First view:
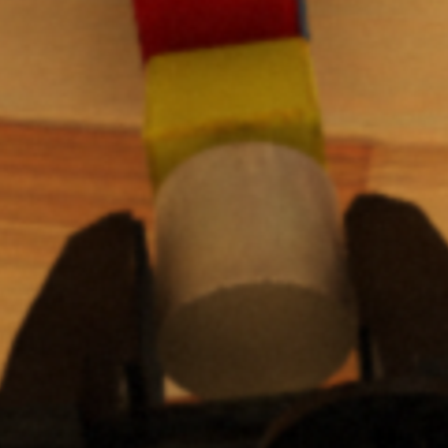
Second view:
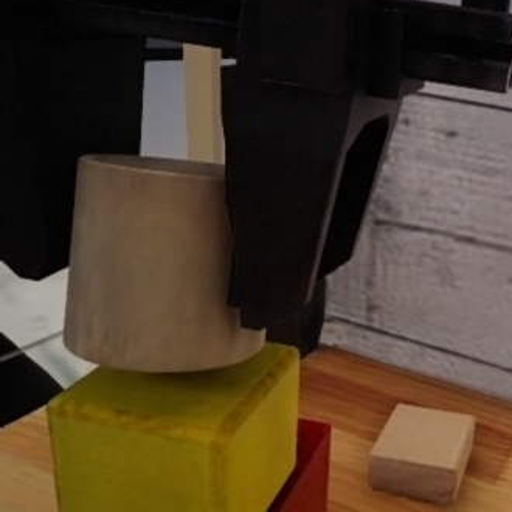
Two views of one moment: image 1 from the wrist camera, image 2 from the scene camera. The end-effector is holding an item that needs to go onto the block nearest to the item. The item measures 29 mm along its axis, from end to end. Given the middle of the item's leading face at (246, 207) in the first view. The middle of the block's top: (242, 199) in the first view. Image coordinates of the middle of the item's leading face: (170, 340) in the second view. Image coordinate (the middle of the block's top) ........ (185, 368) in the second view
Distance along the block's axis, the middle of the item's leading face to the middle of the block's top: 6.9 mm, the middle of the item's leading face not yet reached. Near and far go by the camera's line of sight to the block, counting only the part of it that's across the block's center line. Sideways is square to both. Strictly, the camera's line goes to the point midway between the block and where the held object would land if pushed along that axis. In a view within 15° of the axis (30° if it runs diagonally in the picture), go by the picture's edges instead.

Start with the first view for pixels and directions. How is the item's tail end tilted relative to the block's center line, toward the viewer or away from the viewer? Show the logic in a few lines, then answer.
Leading end at (246, 207)
20 mm back along its center line: (253, 301)
If it were straight, that would be at (252, 279)
The difference has a component of 24.1 px away from the viewer
At about 5.44 px/mm, that's 24.1 / 5.44 = 4.4 mm
Its tail end leans asin(4.4 / 20) = 13° that way, so its leading end points toward the viewer
Answer: Away

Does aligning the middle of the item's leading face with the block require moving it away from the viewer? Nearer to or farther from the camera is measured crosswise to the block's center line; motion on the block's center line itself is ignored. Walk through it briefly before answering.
The first view: leading end at (246, 207), block at (242, 199)
The second view: leading end at (170, 340), block at (185, 368)
Let g be the gap along the axis, d the offset away from the first view's camera, and s the offset to the right in the first view
s ≈ 0.5 mm
In the first view it looks 1.3 mm out along the axis: 0.53 g + 0.85 d = 1.3
In the second view it looks 4.8 mm out along the axis: 0.85 g + 0.42 d + 0.32 s = 4.8
Solving: g = 6.8 mm, d = -2.7 mm
Answer: Yes

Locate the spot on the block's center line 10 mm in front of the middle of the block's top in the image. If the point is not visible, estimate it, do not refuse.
(245, 232)

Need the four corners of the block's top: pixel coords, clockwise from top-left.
(142, 135), (319, 110), (338, 258), (170, 280)

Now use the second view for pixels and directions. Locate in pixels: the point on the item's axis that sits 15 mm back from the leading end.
(179, 251)

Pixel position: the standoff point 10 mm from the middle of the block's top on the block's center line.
(182, 316)

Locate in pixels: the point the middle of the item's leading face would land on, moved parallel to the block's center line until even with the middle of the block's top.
(172, 376)

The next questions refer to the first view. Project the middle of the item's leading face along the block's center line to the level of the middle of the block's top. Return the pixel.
(244, 184)
